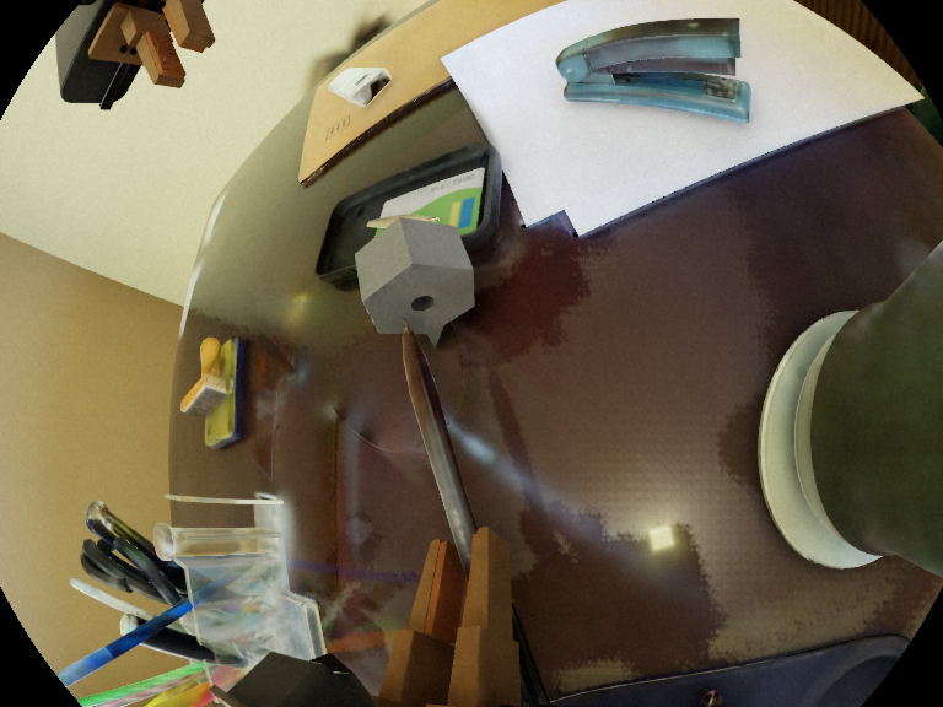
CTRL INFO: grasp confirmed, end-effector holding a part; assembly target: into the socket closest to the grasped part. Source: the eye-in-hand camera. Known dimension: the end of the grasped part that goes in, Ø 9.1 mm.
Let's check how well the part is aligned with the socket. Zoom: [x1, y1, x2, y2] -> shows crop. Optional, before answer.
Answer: [330, 250, 460, 380]
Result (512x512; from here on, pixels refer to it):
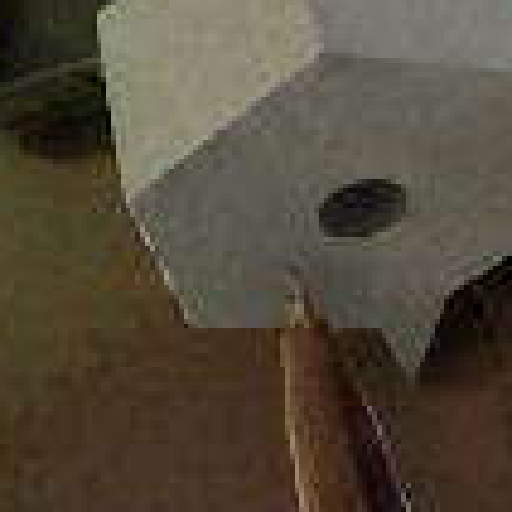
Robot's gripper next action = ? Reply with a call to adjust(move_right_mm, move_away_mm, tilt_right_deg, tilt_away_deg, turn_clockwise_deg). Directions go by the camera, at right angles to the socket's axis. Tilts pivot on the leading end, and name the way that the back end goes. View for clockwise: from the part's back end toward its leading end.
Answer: adjust(9.3, -3.8, 0, -1, 0)
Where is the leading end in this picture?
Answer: (290, 268)
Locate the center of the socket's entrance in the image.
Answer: (363, 209)
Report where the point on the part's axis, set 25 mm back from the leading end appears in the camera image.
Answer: (344, 471)
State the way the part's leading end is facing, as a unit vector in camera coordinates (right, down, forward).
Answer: [-0.30, -0.86, 0.41]
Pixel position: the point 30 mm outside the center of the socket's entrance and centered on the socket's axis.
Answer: (435, 452)
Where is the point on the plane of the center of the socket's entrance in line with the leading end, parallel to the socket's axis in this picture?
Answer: (286, 251)
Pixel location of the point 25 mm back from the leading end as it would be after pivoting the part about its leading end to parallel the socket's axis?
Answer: (342, 469)
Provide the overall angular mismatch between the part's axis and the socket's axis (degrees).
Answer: 1 deg
